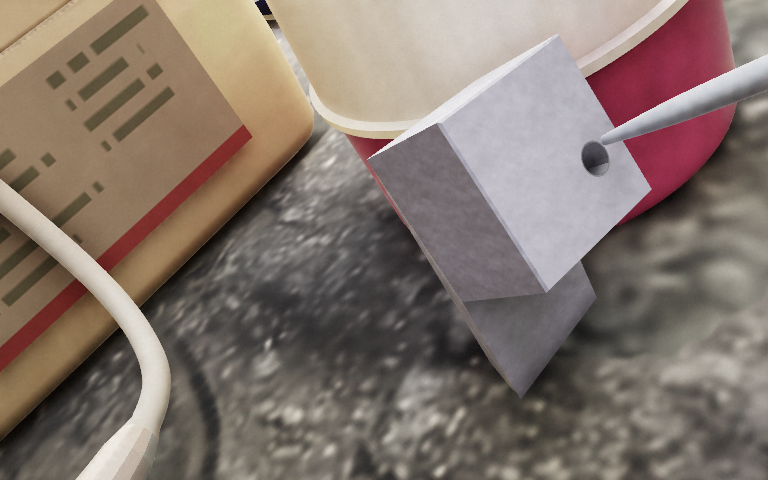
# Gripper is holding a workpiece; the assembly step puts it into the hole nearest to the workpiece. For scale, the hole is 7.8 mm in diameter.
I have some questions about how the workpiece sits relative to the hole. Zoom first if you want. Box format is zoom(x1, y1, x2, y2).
zoom(540, 90, 700, 250)
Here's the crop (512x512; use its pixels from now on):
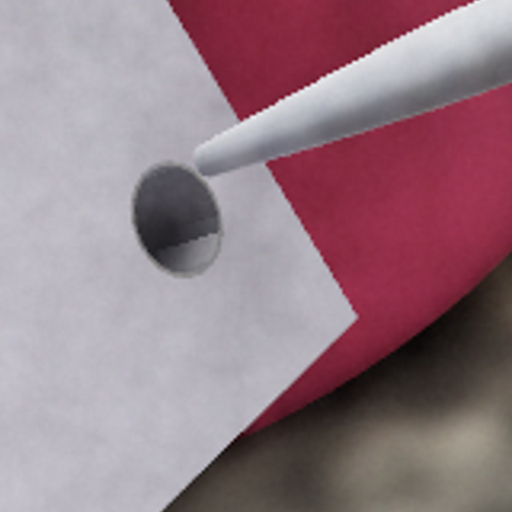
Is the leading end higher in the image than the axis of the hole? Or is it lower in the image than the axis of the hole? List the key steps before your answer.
Leading end at (206, 161), hole at (177, 219)
Gap along the axis ≈ 2.9 mm
Pushed straight in, it lands at (178, 171)
Its miss has a component of 45.4 px up in the image
Scale that way ≈ 13.96 px/mm
Offset = 45.4 / 13.96 = 3.3 mm
=> higher
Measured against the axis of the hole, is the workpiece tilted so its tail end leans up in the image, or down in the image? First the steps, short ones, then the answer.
Leading end at (206, 161)
20 mm back along its center line: (429, 68)
If it were straight, that would be at (430, 82)
The difference has a component of 13.6 px up in the image
At about 15.79 px/mm, that's 13.6 / 15.79 = 0.9 mm
Its tail end leans asin(0.9 / 20) = 3° that way, so its leading end points down in the image
=> up
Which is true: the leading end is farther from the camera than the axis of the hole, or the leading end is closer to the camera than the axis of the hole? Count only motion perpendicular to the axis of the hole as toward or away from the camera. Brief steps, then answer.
Leading end at (206, 161), hole at (177, 219)
Gap along the axis ≈ 2.9 mm
Pushed straight in, it lands at (178, 171)
Its miss has a component of 15.9 px farther from the camera
Scale that way ≈ 10.35 px/mm
Offset = 15.9 / 10.35 = 1.5 mm
=> farther
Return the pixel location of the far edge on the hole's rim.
(215, 206)
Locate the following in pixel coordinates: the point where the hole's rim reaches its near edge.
(137, 233)
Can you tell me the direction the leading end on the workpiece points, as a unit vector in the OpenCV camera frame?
[-0.45, 0.18, 0.88]
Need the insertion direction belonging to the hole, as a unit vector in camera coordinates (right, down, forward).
[-0.45, 0.13, 0.88]
